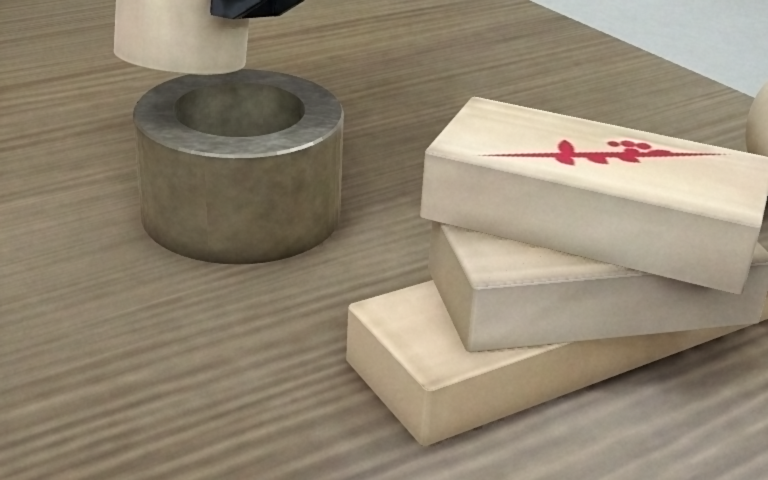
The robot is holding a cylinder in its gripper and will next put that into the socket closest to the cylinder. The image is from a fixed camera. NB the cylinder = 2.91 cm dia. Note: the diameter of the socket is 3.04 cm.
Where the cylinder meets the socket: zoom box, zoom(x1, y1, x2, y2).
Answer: zoom(0, 0, 430, 430)
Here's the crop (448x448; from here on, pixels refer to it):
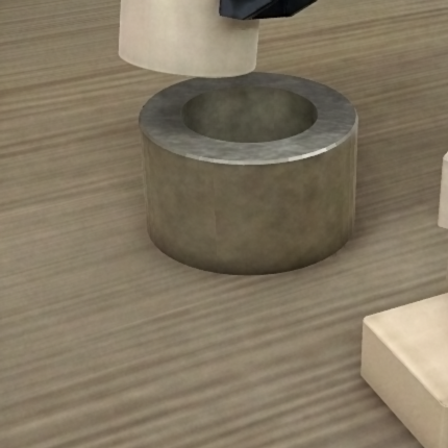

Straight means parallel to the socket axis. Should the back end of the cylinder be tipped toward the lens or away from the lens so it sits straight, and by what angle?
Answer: Toward the lens, 9°

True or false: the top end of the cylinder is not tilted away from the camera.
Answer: False

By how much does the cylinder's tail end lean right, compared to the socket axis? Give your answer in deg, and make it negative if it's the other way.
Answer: +6

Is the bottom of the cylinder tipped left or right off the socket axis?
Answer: left

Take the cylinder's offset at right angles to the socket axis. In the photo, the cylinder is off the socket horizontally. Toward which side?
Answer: The left side

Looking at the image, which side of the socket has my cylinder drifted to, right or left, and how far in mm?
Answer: Left, 13.0 mm

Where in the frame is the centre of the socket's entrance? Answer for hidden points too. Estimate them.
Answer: x=249, y=112

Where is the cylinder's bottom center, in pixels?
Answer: x=187, y=60

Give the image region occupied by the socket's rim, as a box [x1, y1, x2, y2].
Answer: [180, 85, 317, 142]

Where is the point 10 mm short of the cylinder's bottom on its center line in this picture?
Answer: x=190, y=14

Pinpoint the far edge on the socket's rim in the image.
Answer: x=247, y=85

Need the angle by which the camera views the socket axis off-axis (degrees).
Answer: 66°

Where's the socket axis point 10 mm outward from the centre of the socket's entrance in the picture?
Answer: x=248, y=70

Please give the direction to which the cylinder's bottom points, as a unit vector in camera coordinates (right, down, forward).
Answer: [-0.13, 0.92, 0.37]

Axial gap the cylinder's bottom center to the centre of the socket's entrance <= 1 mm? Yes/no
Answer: no

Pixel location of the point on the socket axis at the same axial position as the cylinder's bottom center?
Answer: x=248, y=60

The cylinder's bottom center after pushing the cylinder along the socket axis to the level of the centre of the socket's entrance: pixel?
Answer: x=190, y=113
